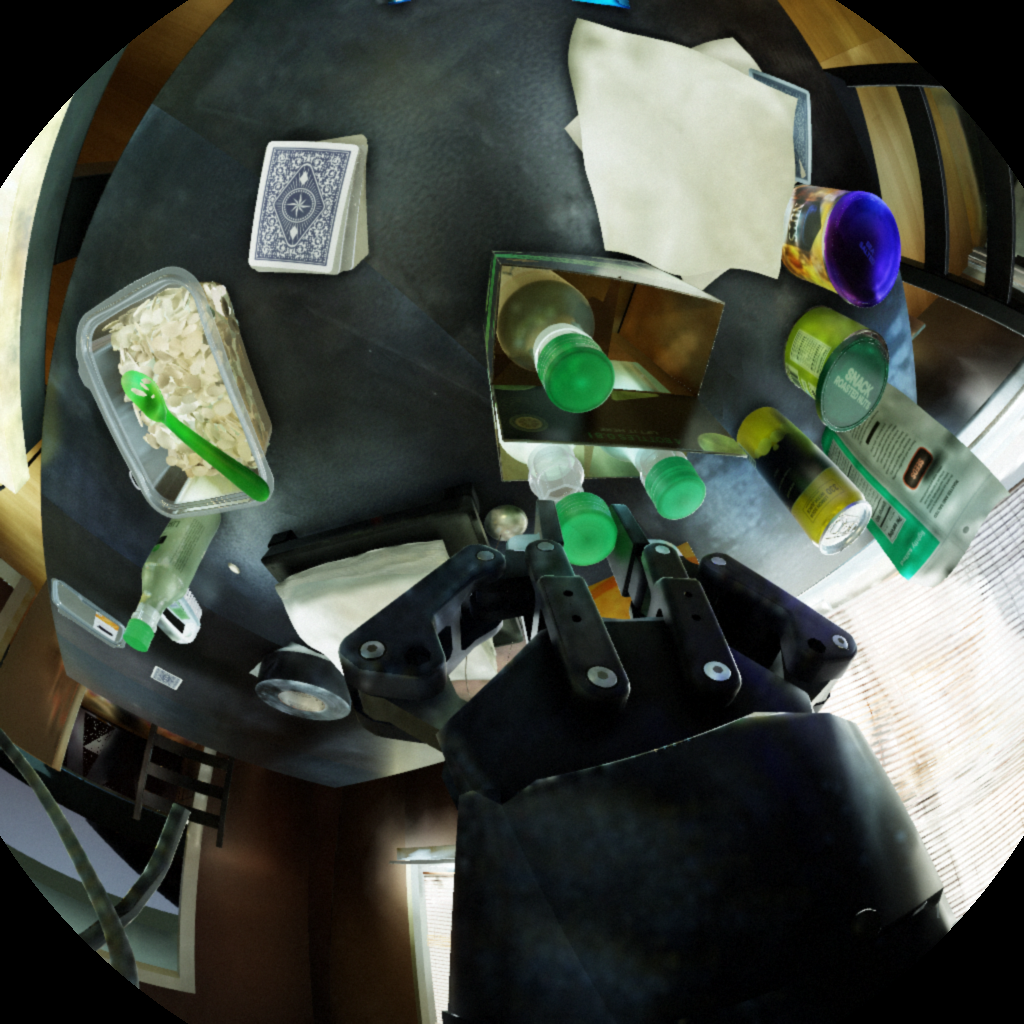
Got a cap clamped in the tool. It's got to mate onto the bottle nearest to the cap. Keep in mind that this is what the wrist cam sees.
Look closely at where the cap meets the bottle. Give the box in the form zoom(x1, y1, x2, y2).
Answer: zoom(500, 440, 630, 570)
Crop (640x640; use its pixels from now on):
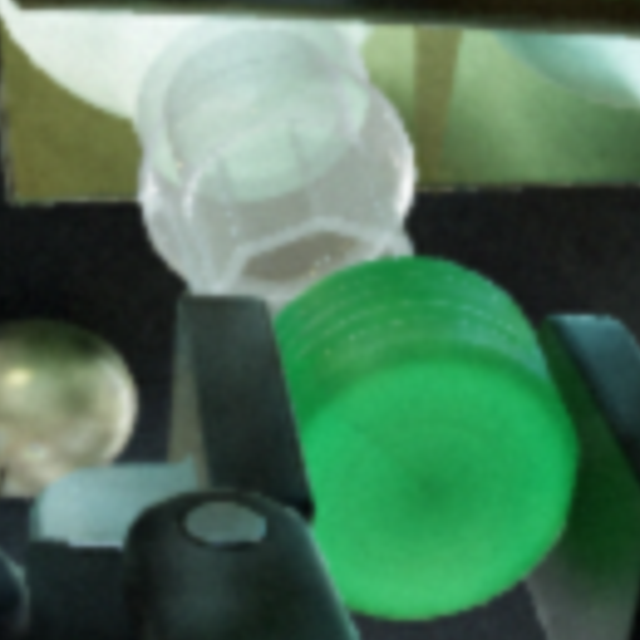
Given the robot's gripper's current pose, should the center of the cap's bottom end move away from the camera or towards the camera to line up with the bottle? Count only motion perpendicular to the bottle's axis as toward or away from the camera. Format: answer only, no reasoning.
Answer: Towards
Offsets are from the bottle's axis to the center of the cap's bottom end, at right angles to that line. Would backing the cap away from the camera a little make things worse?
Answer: Yes
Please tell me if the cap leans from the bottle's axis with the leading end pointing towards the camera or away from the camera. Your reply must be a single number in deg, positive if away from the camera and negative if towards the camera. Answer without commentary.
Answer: 16
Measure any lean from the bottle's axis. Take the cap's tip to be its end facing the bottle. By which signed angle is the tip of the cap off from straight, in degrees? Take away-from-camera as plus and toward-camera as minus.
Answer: +16°
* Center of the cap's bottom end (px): (391, 385)
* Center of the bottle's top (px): (316, 309)
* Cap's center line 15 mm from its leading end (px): (420, 473)
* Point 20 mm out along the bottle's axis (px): (366, 473)
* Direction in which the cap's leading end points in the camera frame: [-0.01, -0.44, 0.90]
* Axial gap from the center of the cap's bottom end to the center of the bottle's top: 5.9 mm
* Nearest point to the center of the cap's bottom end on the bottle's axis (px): (330, 355)
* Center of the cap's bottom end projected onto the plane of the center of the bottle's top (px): (376, 339)
